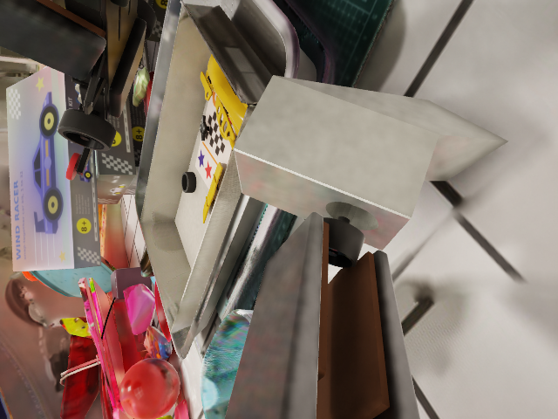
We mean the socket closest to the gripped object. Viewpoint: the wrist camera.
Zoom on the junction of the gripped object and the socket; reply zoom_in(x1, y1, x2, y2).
zoom_in(290, 180, 390, 280)
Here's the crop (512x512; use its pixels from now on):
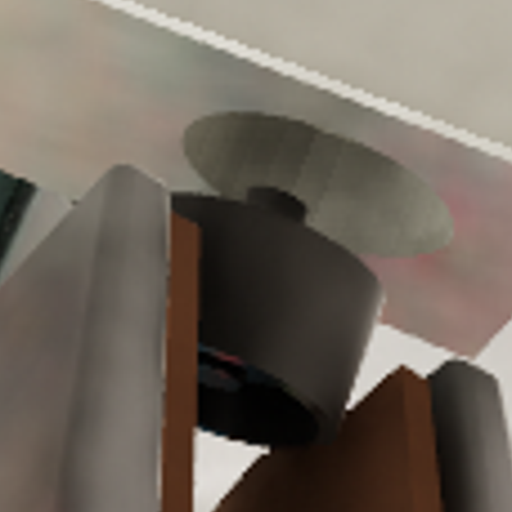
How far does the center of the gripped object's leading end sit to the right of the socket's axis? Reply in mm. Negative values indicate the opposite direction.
-1.8
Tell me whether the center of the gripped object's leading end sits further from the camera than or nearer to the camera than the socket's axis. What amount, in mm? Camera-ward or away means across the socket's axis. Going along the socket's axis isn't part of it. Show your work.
Leading end at (277, 202), socket at (315, 187)
Gap along the axis ≈ 2.7 mm
Pushed straight in, it lands at (292, 164)
Its miss has a component of 12.4 px nearer to the camera
Scale that way ≈ 6.36 px/mm
Offset = 12.4 / 6.36 = 1.9 mm
Answer: 1.9 mm nearer
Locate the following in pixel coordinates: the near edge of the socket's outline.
(337, 132)
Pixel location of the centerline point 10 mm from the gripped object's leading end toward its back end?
(222, 346)
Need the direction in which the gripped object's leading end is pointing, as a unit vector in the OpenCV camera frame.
[0.38, -0.85, 0.35]
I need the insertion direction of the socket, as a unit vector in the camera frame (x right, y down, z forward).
[0.40, -0.85, 0.34]
